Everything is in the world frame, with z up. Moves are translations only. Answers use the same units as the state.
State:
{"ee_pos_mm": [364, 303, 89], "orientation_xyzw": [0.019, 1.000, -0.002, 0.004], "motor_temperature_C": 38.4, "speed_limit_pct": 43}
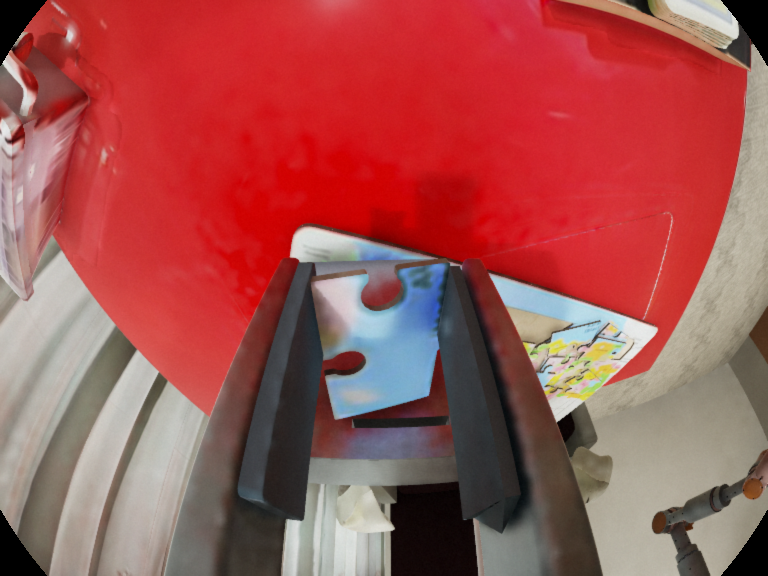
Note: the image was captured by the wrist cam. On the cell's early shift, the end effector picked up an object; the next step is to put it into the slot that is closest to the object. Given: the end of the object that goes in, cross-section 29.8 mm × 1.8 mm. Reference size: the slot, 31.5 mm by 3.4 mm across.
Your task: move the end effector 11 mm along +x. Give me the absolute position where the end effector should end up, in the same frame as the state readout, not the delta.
[375, 303, 89]
